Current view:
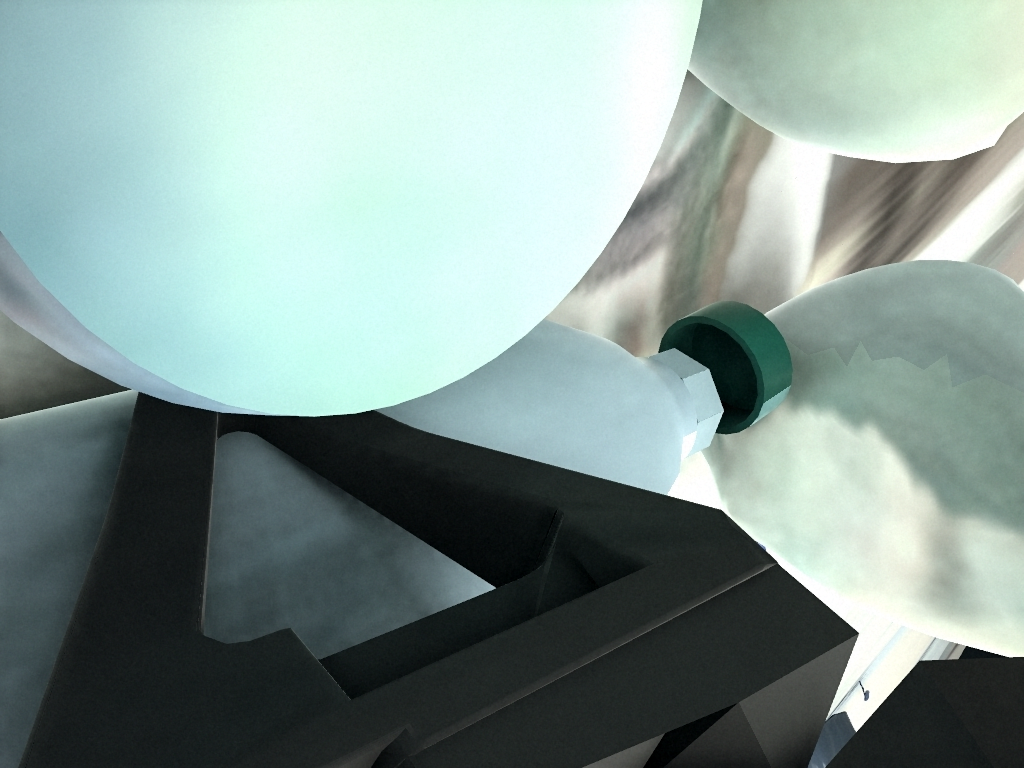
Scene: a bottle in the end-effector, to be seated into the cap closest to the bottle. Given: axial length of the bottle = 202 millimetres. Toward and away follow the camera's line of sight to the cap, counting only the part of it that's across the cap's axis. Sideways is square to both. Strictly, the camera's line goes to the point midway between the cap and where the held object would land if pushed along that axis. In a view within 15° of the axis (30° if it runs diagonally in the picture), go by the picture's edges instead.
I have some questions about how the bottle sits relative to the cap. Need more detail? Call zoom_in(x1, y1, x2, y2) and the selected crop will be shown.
zoom_in(480, 250, 880, 650)
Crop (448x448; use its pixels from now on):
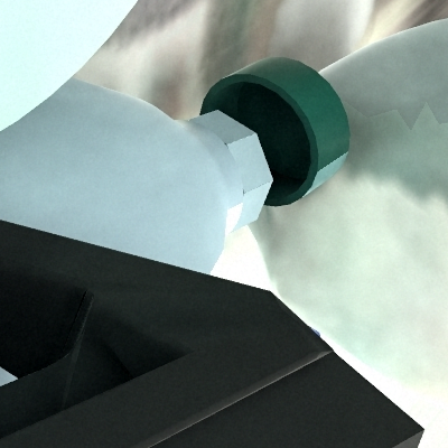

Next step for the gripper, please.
Tilt the bottle's rear end 5° toward the bottom of the picture and 7° away from the viewer, pivoting on its leading end. Move the bottle 1.3 mm toward the top of the picture and 3.2 mm toward the viewer. Then slide it straight in.

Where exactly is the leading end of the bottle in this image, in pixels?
(219, 169)

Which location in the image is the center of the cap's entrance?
(255, 141)

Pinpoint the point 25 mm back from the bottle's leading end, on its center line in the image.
(150, 198)

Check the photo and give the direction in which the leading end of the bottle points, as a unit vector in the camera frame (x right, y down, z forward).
[0.73, -0.23, 0.65]

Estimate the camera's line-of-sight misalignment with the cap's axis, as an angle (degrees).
43°

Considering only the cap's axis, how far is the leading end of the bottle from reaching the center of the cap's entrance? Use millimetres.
11.9 mm

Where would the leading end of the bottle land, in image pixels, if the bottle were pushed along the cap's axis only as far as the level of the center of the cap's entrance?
(250, 151)

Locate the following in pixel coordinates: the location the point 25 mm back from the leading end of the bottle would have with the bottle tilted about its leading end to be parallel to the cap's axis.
(147, 213)
